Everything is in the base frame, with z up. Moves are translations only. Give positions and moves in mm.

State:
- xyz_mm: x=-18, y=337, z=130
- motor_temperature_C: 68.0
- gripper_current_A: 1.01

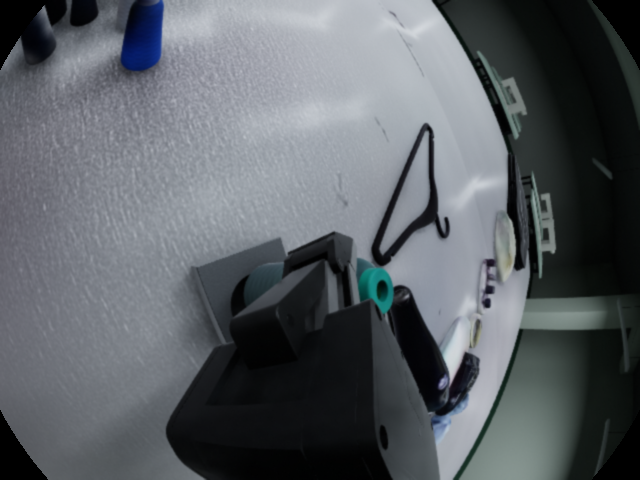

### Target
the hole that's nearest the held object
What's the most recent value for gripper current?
1.01 A
